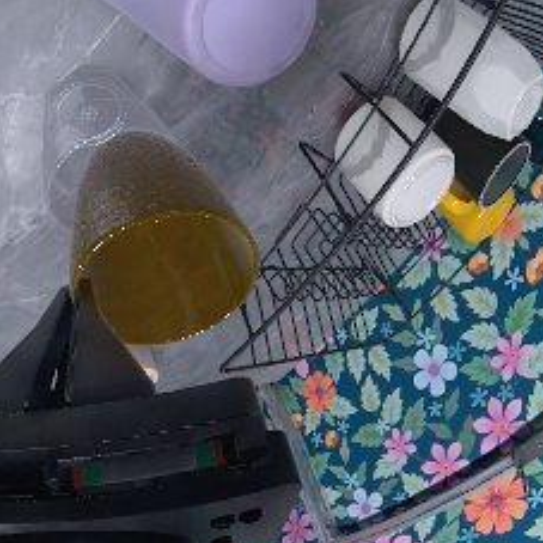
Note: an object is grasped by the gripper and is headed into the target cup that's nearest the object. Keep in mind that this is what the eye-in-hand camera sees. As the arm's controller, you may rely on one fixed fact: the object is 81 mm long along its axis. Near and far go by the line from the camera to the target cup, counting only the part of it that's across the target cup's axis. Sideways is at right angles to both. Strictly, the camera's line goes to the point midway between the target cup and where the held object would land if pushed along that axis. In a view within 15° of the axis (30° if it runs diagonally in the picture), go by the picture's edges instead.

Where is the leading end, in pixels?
(134, 171)
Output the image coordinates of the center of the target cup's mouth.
(119, 190)
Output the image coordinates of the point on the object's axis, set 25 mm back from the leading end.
(142, 200)
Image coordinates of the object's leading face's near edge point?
(119, 132)
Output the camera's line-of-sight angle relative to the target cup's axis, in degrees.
45
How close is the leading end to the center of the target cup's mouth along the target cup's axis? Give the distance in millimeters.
11 mm
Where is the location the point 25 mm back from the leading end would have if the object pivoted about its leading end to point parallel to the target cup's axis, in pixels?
(148, 205)
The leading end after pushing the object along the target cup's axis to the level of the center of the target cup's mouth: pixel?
(128, 159)
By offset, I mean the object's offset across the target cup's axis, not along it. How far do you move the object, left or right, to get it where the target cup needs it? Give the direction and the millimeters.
11 mm left
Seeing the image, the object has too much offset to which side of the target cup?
The right
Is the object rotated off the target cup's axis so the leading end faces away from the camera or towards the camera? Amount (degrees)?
9° away
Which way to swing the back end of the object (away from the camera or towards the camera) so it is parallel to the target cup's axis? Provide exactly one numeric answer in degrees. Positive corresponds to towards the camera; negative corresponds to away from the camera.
-9
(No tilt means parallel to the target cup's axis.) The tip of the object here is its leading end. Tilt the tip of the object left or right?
Left
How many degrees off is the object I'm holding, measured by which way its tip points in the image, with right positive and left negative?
4°
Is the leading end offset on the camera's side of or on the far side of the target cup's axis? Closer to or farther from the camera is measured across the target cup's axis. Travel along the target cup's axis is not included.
Camera's side
